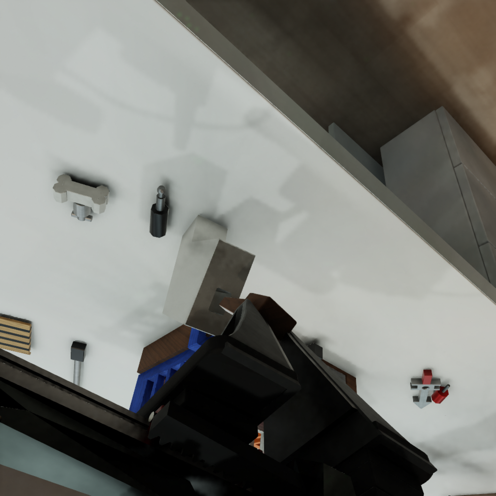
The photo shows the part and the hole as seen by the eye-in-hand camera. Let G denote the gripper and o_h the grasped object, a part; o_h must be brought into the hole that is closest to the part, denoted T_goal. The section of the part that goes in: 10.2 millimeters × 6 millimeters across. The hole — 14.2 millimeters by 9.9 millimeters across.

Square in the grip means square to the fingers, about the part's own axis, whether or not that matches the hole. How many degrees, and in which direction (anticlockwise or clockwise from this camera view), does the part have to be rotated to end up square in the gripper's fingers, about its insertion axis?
9°, anticlockwise
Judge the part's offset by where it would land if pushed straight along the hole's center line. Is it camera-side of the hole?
Yes.
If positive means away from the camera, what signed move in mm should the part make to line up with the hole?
+3.5 mm
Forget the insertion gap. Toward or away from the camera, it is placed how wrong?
Too much toward the camera
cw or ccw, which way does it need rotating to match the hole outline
ccw
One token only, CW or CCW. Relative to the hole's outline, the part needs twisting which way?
CCW
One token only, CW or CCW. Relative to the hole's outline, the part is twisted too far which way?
CW
